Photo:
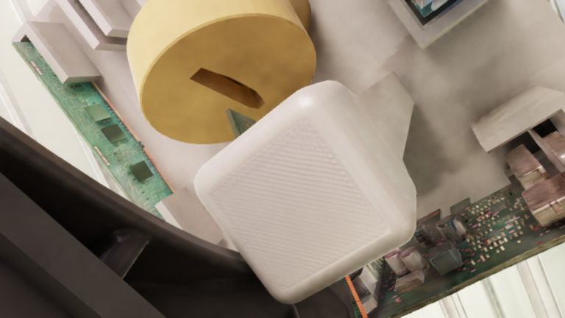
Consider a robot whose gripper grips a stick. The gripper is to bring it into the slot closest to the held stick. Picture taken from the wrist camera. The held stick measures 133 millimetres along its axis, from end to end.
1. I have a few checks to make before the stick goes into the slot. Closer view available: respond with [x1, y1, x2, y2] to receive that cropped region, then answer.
[150, 20, 330, 200]
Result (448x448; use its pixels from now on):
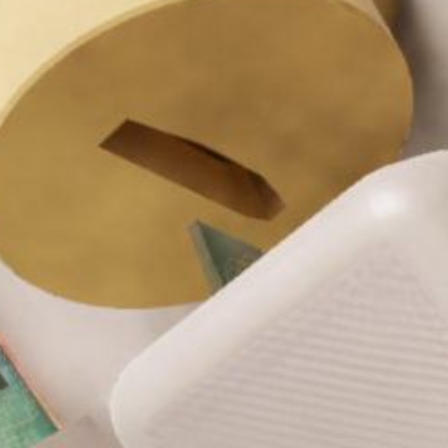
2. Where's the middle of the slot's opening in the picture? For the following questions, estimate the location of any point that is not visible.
(206, 173)
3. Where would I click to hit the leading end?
(264, 256)
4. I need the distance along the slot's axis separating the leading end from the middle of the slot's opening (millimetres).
17.4 mm
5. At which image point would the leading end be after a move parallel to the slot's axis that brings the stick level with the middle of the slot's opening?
(225, 165)
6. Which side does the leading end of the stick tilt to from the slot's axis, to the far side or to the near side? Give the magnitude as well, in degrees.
near side, 1 deg
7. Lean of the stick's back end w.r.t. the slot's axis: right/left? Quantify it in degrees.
0 deg
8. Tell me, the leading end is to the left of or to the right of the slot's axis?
right
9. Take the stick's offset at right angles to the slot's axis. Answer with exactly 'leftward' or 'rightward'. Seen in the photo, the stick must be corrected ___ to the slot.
leftward
